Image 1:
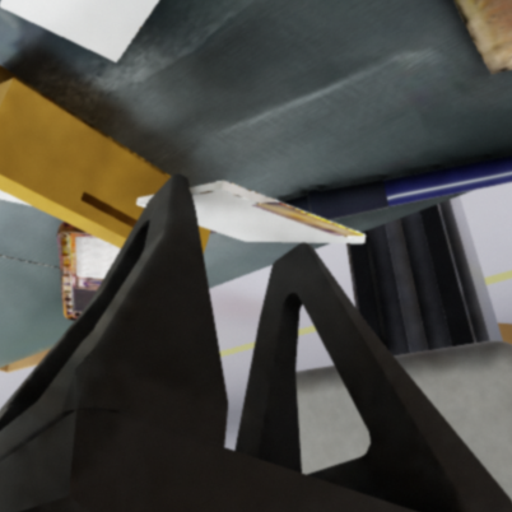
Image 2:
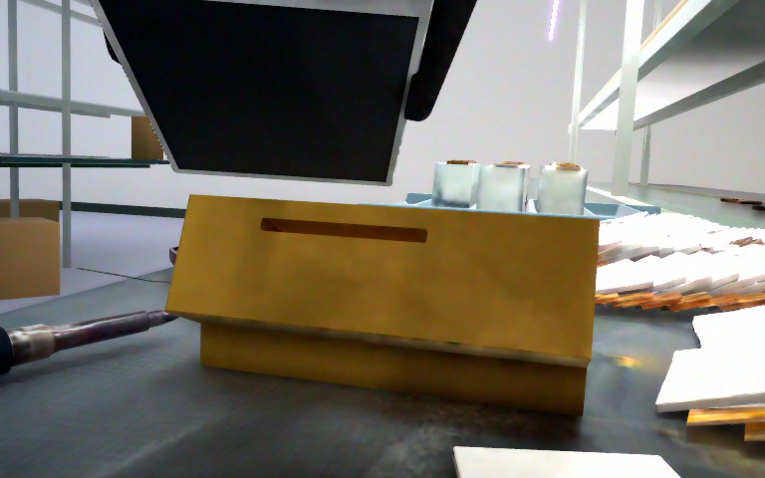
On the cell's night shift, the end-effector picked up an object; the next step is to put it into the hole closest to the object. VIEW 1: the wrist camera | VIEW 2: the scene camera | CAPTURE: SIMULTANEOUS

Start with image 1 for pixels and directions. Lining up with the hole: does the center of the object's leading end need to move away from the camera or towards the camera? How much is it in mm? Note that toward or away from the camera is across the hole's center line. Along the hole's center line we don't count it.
0 mm
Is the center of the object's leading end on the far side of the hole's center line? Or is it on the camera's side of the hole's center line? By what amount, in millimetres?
0 mm
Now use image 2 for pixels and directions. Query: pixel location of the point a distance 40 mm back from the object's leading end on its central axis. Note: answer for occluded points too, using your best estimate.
(265, 51)
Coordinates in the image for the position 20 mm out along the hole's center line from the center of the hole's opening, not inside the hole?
(314, 203)
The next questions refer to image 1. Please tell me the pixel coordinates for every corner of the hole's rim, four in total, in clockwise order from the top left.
(84, 191), (167, 237), (165, 244), (80, 199)
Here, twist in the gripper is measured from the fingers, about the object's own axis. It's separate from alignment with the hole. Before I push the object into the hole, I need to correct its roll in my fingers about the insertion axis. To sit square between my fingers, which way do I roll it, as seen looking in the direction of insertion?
Clockwise
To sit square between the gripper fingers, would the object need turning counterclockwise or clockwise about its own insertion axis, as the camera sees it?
Clockwise
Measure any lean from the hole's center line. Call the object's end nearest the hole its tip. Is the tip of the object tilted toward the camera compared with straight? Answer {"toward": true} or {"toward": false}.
{"toward": false}
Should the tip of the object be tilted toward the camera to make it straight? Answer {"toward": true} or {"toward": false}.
{"toward": true}
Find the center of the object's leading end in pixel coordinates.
(193, 220)
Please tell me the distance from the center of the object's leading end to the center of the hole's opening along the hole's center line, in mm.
37 mm
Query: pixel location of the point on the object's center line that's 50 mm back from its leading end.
(280, 217)
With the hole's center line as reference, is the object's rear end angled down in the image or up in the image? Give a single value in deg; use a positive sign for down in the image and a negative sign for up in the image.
-1
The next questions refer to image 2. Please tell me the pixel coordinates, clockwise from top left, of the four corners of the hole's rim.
(262, 217), (427, 229), (426, 243), (259, 230)
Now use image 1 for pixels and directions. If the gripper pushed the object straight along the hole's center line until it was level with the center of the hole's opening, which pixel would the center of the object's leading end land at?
(127, 220)
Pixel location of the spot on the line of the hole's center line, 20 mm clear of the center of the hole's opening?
(160, 219)
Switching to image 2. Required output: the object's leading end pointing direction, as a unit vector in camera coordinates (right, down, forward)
[-0.07, 0.34, 0.94]
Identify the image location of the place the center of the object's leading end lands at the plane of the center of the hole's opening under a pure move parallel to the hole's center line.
(340, 229)
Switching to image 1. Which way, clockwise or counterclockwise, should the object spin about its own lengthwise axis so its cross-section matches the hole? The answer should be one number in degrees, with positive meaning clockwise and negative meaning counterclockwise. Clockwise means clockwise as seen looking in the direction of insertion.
6
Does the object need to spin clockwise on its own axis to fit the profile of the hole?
yes
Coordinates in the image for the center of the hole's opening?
(127, 219)
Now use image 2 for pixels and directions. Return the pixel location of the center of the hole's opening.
(341, 229)
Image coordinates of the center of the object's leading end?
(284, 175)
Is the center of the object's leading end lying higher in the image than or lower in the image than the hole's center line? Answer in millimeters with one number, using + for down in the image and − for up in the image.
0
